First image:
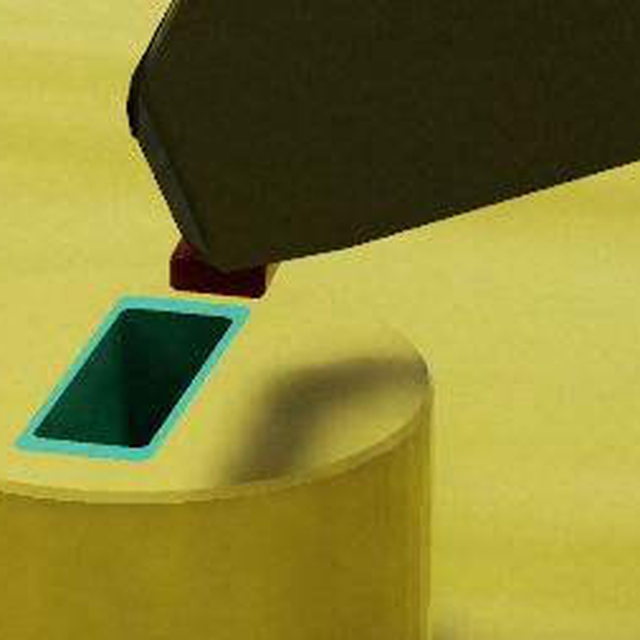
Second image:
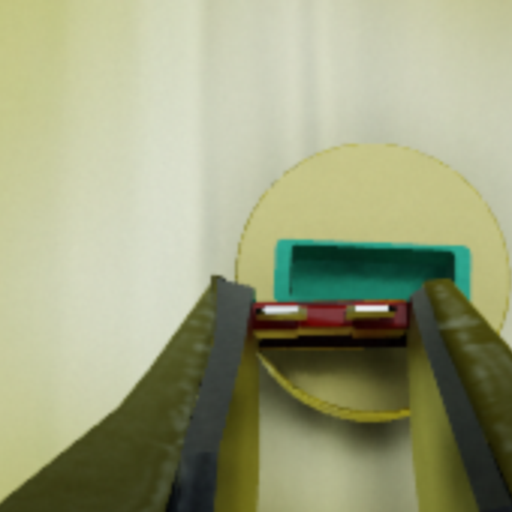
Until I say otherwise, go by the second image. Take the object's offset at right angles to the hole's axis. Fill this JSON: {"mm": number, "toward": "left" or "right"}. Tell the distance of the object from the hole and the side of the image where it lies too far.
{"mm": 6, "toward": "left"}
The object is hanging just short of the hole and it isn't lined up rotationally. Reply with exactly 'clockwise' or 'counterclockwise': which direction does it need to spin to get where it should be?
clockwise
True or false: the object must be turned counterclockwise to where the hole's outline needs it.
False
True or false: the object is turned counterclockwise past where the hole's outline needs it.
True
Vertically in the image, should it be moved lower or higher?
Higher
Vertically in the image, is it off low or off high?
Low
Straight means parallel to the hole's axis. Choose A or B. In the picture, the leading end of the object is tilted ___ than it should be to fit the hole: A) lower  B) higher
B
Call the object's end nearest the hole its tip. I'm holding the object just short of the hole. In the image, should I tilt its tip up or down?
Down
